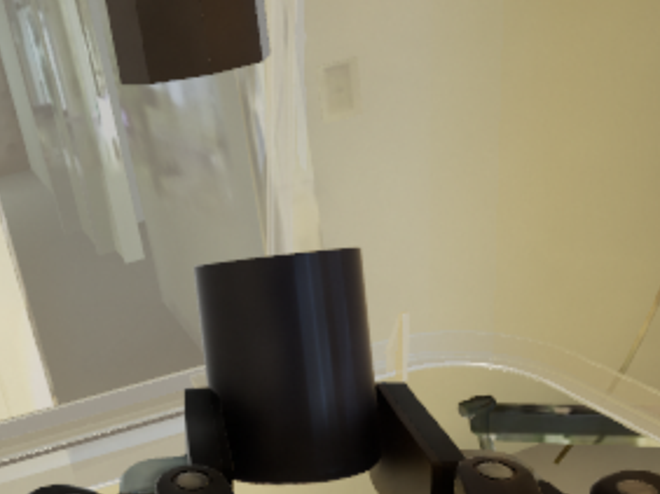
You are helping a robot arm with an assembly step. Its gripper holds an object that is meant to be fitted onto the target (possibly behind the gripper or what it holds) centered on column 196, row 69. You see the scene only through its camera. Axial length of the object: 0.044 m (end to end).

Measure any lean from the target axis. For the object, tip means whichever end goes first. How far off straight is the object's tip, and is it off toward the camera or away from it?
20°, away from the camera
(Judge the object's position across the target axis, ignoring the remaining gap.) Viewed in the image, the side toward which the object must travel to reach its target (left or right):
Left
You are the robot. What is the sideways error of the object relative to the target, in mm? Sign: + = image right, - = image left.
+10.1 mm
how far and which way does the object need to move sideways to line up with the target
10.1 mm left
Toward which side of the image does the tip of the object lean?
Right
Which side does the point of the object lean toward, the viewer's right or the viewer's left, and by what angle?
The viewer's right, 2°
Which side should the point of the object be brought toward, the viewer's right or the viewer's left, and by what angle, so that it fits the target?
The viewer's left, 2°
